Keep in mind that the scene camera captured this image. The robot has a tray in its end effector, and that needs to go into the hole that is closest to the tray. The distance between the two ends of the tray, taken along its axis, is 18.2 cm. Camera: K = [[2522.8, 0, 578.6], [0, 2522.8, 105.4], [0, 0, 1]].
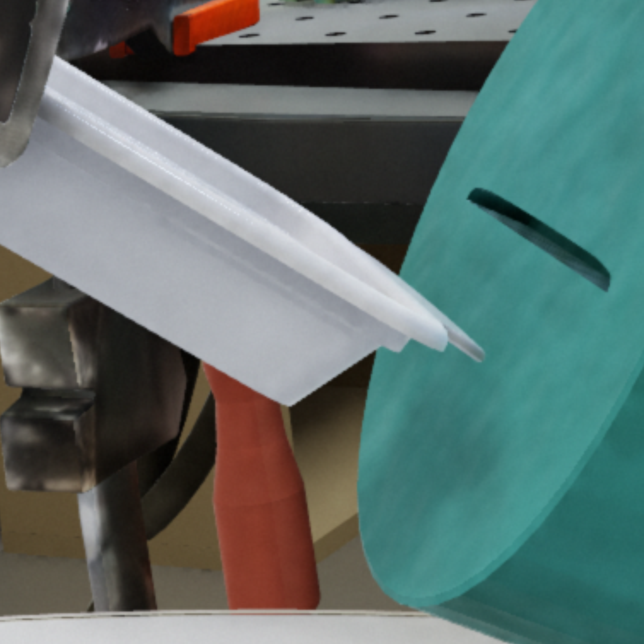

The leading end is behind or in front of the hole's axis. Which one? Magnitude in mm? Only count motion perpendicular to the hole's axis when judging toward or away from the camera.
Behind, 2.4 mm
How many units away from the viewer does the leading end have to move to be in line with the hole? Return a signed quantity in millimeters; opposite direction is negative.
-2.4
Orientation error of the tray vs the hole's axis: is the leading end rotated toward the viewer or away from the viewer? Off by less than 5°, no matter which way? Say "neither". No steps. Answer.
neither
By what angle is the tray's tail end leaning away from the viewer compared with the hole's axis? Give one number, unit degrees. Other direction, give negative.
0
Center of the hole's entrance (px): (535, 231)
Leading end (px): (450, 326)
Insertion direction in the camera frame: [0.86, 0.39, 0.33]
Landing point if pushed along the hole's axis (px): (483, 340)
